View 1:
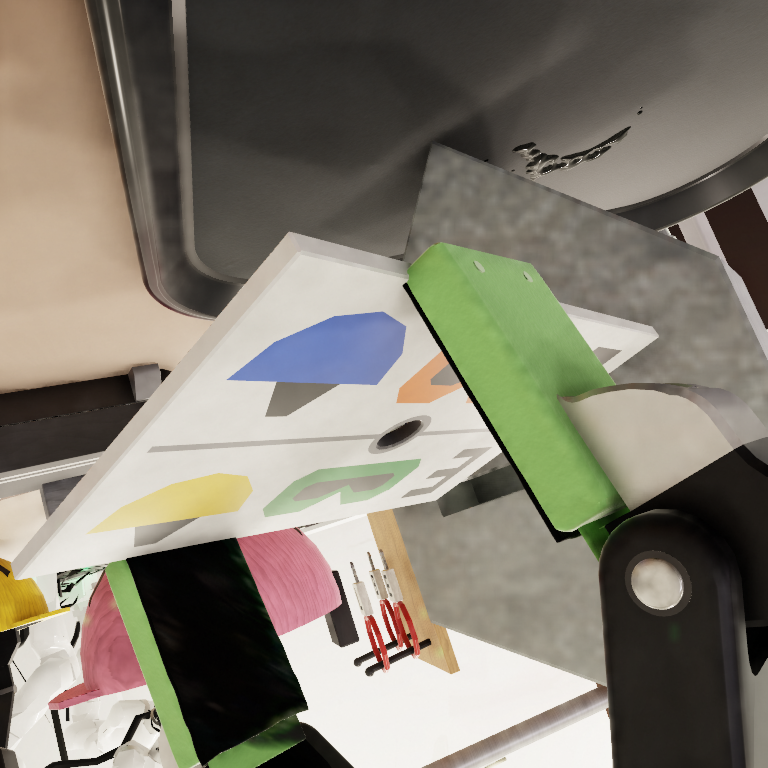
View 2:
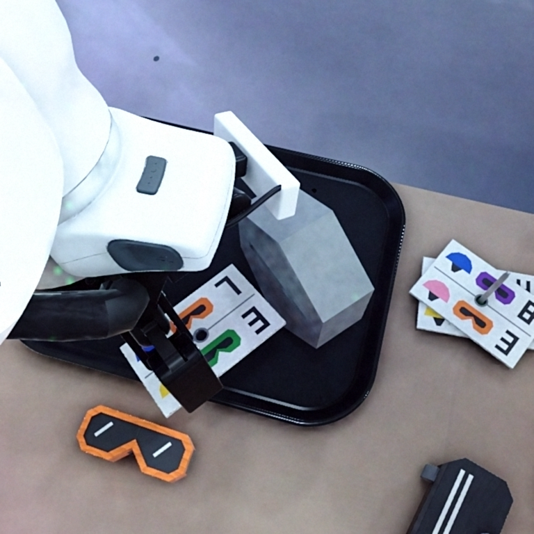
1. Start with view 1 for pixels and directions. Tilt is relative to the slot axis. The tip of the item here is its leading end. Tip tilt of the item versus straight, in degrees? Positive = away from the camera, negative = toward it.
-5°
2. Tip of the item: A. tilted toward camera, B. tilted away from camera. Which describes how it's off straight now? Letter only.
A
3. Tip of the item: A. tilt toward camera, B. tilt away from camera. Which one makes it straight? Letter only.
B
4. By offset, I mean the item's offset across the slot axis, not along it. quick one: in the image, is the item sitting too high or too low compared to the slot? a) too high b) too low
a
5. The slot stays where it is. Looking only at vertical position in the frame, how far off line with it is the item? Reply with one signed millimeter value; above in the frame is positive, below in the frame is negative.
+11 mm
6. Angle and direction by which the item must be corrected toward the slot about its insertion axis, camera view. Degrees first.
13° clockwise
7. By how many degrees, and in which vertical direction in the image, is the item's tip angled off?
3° down
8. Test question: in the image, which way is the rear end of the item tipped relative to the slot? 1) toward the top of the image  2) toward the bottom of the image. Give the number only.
1
